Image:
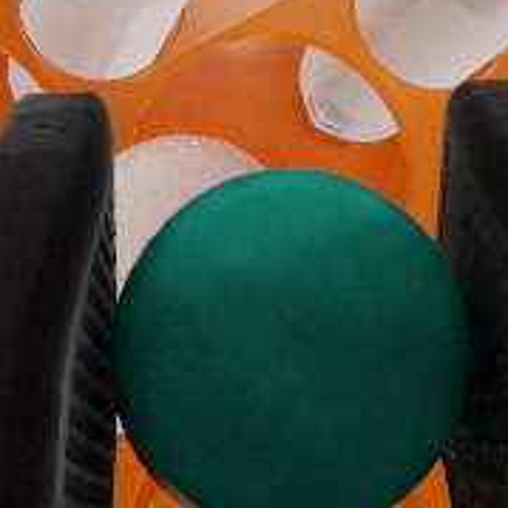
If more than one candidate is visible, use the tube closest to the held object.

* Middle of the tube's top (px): (186, 256)
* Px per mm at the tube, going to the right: 14.7

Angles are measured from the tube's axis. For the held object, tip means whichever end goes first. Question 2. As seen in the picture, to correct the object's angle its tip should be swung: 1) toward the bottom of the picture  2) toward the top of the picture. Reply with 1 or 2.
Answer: 1

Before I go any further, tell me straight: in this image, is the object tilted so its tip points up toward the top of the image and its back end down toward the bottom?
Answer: Yes
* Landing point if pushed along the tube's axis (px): (254, 368)

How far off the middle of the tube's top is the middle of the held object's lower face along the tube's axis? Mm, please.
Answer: Hard to tell from nearly end-on: probably 0 to 14 mm. A side view would settle it.
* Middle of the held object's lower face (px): (284, 354)
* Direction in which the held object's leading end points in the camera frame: [-0.02, 0.32, 0.95]

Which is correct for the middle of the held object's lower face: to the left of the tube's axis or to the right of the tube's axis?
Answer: Right

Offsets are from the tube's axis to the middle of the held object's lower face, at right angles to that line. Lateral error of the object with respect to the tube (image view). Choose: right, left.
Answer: Right
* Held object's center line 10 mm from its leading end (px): (292, 346)

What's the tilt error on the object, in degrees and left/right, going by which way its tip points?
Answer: 8.3° right

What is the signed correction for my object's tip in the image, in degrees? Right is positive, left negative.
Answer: -8.3°
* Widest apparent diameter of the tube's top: 250 px
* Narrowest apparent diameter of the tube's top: 240 px

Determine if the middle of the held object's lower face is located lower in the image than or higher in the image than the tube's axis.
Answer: Lower

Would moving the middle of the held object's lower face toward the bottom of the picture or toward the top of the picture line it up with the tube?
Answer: Up
